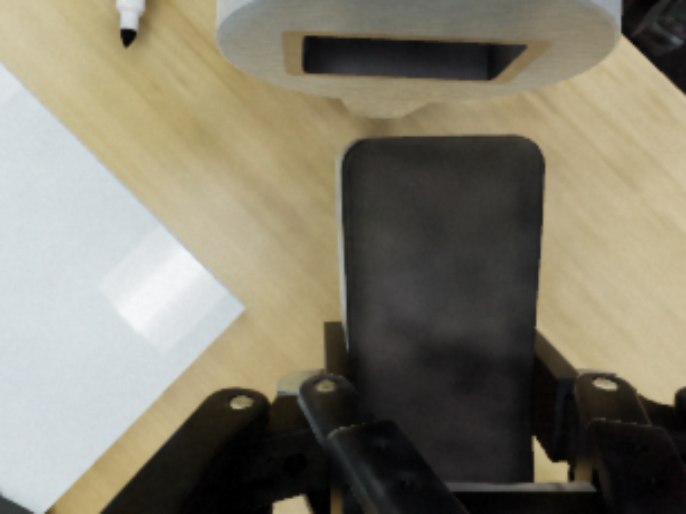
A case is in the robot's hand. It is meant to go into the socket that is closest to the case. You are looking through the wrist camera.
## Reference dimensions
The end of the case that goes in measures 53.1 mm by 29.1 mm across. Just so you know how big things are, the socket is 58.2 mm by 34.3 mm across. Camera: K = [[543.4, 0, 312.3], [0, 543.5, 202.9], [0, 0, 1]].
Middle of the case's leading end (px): (432, 134)
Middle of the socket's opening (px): (405, 60)
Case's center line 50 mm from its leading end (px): (432, 313)
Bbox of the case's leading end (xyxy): [350, 130, 524, 137]
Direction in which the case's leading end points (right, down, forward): [-0.01, -1.00, -0.09]

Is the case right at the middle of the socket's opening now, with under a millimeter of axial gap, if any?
No
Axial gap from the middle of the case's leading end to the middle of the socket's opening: 20.4 mm
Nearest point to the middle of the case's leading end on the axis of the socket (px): (402, 133)
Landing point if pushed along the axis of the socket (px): (435, 60)

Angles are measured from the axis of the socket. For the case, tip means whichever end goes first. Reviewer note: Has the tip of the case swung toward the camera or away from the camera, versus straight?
The tip has swung 8° toward the camera.

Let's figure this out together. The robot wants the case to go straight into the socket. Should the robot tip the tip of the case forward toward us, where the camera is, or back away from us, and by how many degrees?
Back away from us, 8 degrees.

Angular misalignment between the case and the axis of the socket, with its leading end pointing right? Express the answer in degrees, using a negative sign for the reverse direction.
-2

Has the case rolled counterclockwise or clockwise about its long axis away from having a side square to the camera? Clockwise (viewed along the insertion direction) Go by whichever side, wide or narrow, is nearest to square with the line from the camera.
Clockwise
